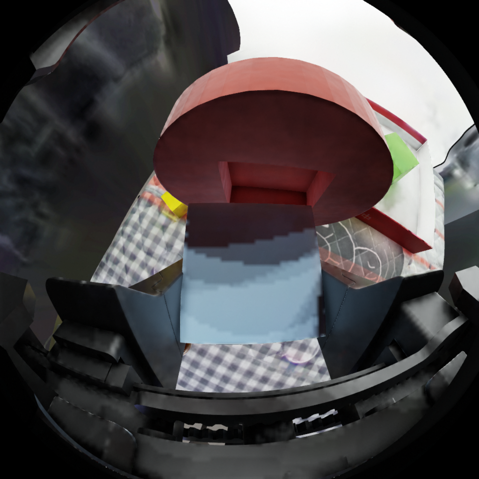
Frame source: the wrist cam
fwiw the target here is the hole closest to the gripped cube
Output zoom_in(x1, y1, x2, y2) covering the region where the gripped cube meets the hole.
zoom_in(100, 100, 380, 380)
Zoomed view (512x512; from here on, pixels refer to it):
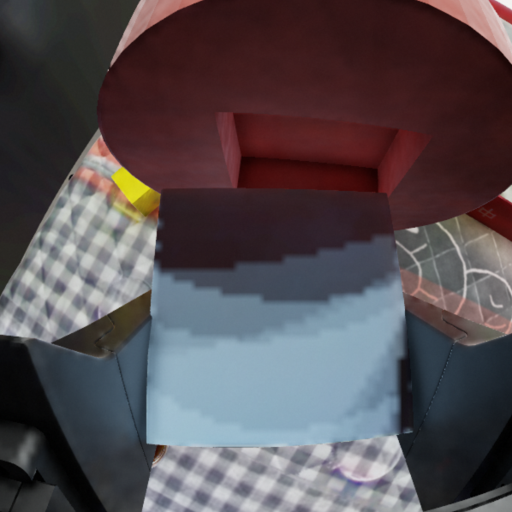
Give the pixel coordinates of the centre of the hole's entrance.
x=315, y=170
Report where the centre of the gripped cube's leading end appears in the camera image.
x=268, y=234
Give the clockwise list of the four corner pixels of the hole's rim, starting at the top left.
x=212, y=112, x=434, y=134, x=378, y=210, x=235, y=197
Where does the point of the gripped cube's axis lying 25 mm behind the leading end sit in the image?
x=270, y=310
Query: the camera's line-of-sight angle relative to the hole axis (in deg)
63
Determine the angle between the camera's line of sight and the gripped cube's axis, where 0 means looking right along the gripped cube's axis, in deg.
67
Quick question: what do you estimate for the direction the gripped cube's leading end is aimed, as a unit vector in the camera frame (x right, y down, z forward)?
[-0.01, -0.94, 0.34]
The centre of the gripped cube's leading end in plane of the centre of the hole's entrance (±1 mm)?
no
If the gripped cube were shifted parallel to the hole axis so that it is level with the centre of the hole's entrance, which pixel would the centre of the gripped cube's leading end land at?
x=274, y=172
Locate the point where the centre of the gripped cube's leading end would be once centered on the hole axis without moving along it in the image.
x=312, y=234
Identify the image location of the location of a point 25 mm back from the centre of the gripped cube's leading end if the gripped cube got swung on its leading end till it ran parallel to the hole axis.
x=261, y=311
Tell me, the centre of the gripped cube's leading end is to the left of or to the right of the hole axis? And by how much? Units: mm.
13.8 mm left
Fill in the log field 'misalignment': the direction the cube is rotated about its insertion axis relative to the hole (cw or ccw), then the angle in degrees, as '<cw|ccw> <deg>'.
cw 5
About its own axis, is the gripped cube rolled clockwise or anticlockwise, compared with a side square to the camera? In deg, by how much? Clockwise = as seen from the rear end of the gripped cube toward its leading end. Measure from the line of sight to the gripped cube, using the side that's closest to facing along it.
5 degrees clockwise
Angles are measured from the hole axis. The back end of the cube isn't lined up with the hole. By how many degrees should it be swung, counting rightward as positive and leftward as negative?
-7°
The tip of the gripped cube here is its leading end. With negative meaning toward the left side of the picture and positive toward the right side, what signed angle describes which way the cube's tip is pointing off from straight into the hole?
-7°
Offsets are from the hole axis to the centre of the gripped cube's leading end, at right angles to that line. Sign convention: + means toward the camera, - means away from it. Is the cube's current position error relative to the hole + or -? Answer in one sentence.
The error is -.
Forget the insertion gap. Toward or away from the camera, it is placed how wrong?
Too far away from the camera
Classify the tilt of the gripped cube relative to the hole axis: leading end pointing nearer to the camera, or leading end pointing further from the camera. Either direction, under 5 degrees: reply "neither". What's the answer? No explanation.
further
